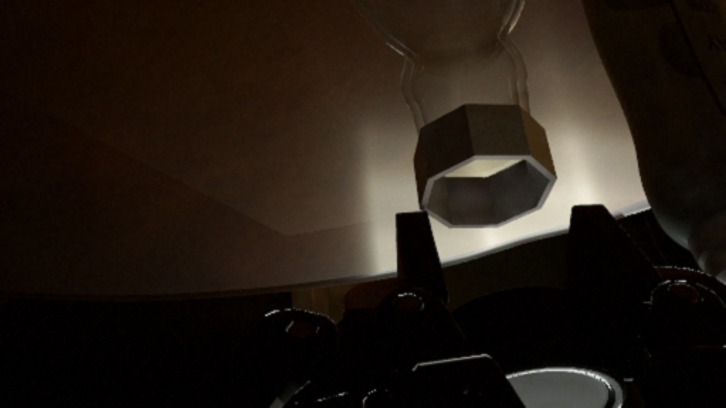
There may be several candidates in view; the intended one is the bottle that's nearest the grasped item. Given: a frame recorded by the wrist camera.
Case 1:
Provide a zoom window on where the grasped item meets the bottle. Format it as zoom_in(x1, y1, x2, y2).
zoom_in(300, 8, 700, 408)
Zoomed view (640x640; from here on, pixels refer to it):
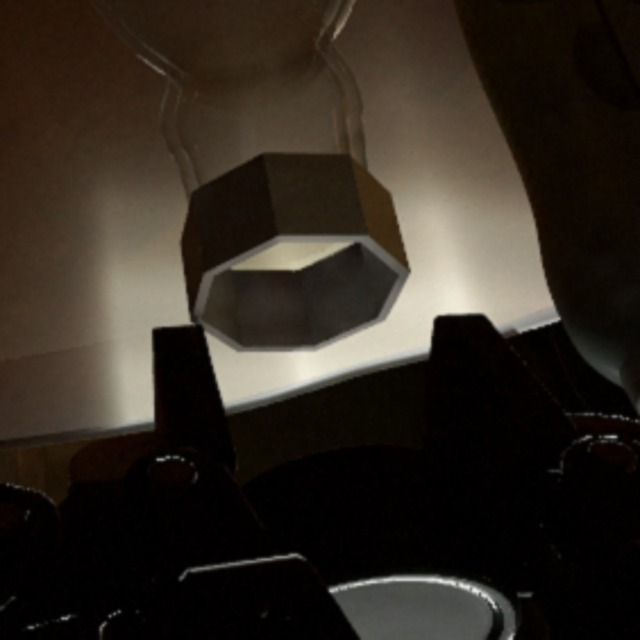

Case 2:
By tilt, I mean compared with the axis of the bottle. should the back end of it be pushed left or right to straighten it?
left

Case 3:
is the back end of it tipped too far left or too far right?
right

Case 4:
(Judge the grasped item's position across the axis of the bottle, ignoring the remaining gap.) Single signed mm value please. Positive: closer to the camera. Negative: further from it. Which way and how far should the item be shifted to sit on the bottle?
7.3

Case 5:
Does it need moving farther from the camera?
No.

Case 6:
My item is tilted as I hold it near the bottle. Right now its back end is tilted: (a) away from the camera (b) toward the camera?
b

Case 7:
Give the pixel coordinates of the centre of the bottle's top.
(298, 297)

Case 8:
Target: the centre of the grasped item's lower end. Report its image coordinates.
(343, 520)

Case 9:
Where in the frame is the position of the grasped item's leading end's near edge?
(327, 444)

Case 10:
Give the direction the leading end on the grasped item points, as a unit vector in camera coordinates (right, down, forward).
[-0.06, -0.75, 0.66]

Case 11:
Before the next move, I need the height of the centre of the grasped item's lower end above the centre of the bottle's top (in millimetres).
29.8 mm

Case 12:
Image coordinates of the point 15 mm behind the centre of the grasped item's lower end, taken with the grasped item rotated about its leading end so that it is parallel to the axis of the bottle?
(365, 636)

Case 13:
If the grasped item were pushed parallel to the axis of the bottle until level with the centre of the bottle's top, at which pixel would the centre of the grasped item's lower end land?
(305, 324)

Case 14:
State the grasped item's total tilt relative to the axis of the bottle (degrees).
8°
